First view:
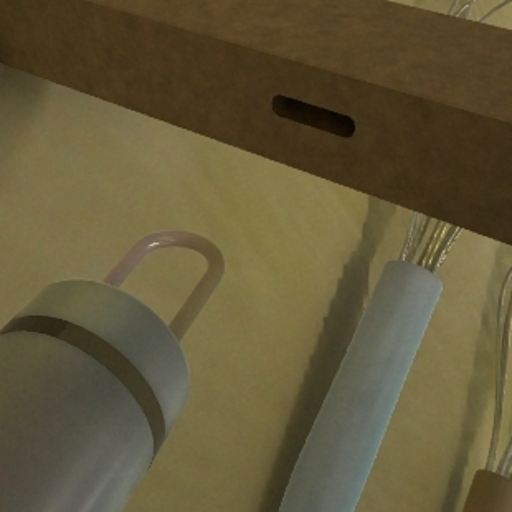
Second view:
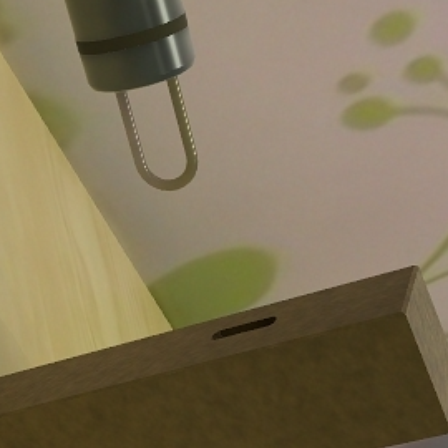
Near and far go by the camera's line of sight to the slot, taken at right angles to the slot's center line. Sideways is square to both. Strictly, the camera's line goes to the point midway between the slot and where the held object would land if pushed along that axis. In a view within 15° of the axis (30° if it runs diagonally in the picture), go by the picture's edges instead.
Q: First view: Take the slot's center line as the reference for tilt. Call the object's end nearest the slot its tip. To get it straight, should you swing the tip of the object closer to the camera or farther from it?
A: closer
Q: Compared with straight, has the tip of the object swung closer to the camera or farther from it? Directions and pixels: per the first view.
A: farther
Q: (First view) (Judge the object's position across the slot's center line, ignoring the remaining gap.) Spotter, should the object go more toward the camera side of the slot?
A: Yes
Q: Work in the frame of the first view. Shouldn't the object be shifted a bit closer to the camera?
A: Yes
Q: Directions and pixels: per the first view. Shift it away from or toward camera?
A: Toward
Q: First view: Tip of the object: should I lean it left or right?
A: Right.
